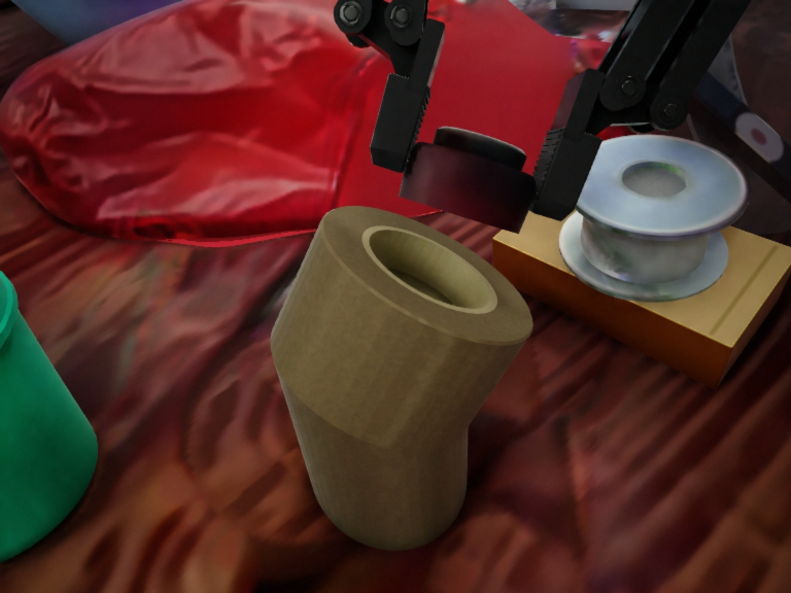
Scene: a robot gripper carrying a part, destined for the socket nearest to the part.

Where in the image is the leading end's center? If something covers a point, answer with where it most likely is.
(458, 214)
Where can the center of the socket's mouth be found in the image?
(430, 267)
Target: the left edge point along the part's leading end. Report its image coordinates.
(398, 196)
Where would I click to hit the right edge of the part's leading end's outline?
(519, 233)
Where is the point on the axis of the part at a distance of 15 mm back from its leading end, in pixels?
(479, 150)
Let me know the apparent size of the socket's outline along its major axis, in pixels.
136 px
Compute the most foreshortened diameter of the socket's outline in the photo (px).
49 px
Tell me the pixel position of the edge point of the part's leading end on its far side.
(461, 215)
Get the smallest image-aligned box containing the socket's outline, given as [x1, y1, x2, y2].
[369, 230, 490, 308]
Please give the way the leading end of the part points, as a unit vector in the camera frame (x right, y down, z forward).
[-0.29, 0.94, 0.17]
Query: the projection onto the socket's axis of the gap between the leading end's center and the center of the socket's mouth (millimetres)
13 mm
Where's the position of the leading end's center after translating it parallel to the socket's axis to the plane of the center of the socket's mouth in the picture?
(433, 260)
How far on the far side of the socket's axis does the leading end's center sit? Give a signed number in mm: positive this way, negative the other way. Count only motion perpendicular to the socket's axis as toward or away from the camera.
5
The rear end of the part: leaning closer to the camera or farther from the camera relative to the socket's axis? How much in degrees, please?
Farther, 14.6°
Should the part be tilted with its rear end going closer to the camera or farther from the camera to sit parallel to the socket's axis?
Closer
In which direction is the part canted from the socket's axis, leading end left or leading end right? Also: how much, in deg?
Right, 11.3°
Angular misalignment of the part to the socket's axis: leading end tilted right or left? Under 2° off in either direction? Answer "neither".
Right
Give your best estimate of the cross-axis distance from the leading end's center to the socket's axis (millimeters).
5 mm
